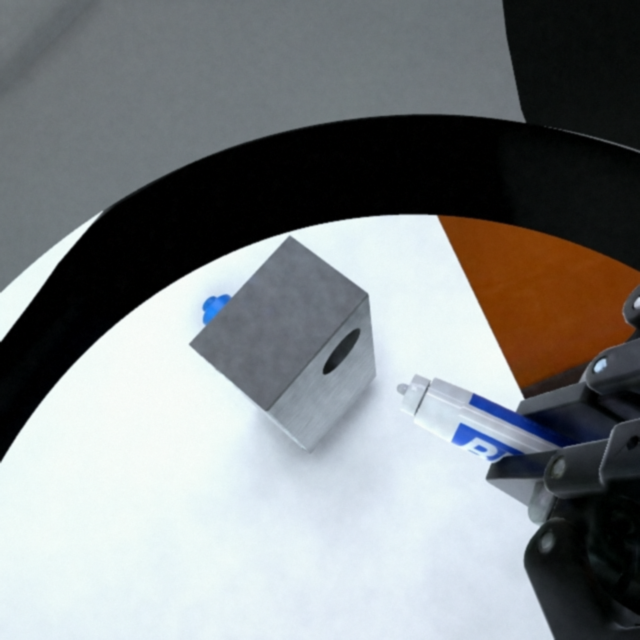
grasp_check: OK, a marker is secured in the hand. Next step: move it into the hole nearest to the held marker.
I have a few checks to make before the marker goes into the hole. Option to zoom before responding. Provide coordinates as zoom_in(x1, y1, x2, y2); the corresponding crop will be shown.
zoom_in(250, 280, 580, 610)
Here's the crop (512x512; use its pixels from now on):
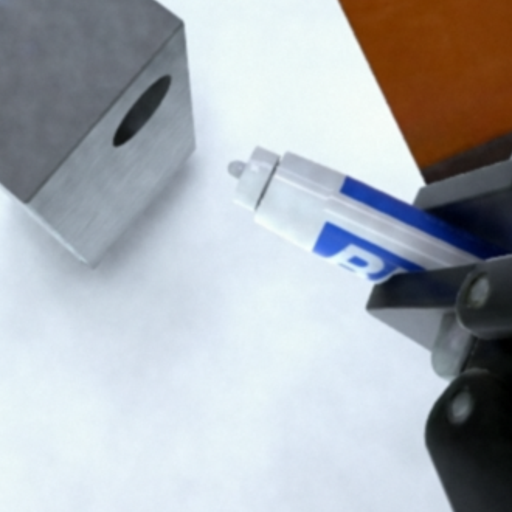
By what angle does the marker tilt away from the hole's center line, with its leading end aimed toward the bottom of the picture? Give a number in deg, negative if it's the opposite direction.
13
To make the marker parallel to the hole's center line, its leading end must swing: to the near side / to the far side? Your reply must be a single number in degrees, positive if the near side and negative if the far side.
-2
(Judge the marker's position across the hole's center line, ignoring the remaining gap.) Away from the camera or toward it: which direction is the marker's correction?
Toward the camera.
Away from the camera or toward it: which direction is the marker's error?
Away from the camera.
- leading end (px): [228, 165]
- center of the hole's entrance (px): [142, 111]
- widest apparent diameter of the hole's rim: 90 px
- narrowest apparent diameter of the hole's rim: 21 px
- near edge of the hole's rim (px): [133, 104]
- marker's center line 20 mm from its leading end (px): [319, 208]
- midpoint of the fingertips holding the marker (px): [432, 274]
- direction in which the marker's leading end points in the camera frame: [-0.88, -0.41, 0.26]
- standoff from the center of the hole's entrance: 20 mm
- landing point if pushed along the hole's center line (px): [155, 107]
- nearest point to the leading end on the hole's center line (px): [217, 170]
